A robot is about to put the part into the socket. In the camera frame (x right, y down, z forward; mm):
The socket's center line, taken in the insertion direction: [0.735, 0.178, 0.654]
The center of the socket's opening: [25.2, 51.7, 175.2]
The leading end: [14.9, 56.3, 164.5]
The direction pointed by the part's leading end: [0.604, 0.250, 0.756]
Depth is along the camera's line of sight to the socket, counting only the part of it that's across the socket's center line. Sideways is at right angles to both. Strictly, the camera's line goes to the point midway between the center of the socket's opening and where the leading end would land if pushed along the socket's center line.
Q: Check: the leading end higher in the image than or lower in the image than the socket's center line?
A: Lower
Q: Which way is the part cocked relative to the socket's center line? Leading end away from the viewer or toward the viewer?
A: Away
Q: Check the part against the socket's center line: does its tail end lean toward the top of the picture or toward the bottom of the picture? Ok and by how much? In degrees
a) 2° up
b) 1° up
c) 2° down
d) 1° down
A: a
